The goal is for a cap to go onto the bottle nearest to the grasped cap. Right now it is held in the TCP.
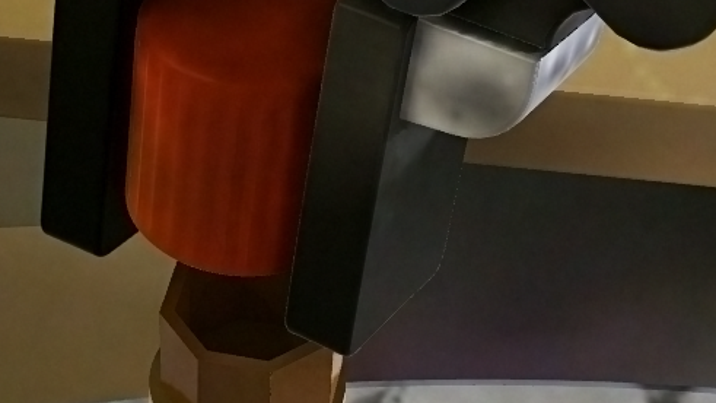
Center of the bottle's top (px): (253, 299)
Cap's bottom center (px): (241, 196)
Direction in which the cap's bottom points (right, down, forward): [-0.10, 0.77, 0.62]
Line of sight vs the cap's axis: 49°
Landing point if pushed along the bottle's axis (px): (239, 263)
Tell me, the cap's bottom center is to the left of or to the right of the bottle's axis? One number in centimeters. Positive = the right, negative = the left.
-0.15
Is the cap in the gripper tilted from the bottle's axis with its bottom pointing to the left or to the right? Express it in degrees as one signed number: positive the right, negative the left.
-2
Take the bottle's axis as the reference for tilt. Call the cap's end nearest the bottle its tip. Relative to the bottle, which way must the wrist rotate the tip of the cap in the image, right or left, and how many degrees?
Right, 2 degrees
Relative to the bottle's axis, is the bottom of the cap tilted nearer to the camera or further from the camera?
Nearer
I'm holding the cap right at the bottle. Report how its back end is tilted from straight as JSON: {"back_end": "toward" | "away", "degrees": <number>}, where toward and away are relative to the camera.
{"back_end": "away", "degrees": 4}
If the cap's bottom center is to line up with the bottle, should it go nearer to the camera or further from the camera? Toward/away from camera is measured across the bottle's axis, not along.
Nearer
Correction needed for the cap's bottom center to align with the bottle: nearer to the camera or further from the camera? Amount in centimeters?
0.50 cm nearer
